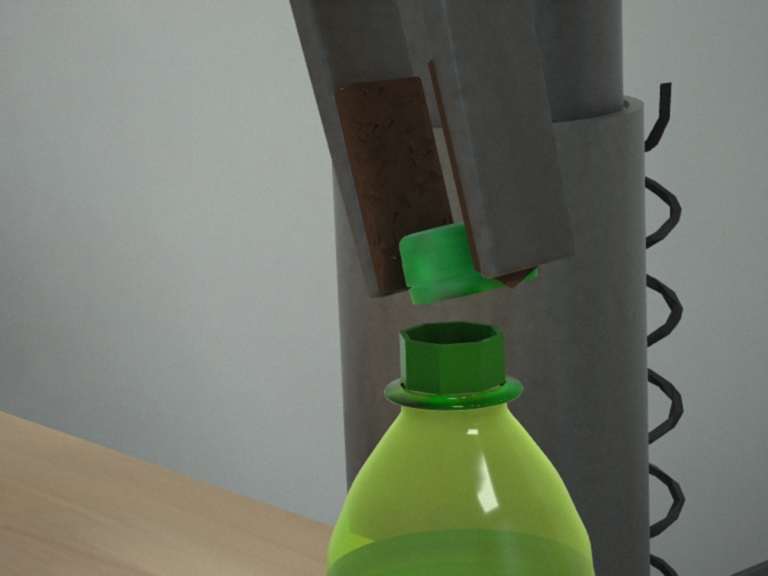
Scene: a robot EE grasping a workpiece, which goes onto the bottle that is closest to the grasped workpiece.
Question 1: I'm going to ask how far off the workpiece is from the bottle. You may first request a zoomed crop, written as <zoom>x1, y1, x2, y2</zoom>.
<zoom>370, 190, 620, 440</zoom>
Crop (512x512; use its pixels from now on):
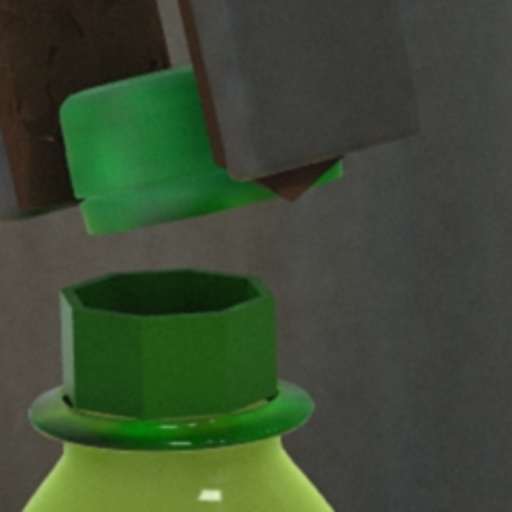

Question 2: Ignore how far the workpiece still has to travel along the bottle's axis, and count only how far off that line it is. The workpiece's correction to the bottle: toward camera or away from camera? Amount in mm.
Away from camera, 5.2 mm.

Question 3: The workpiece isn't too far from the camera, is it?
No, it isn't.

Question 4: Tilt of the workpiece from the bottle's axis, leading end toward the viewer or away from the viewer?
toward

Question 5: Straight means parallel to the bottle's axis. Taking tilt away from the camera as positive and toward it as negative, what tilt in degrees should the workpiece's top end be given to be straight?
-9°
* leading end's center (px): (215, 203)
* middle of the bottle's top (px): (166, 292)
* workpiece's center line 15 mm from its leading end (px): (185, 72)
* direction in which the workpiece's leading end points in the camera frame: [0.23, 0.97, 0.05]
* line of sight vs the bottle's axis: 76°
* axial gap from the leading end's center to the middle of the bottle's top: 11.2 mm
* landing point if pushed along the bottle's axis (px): (218, 301)
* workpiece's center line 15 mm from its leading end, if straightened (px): (211, 71)
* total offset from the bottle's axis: 7.8 mm
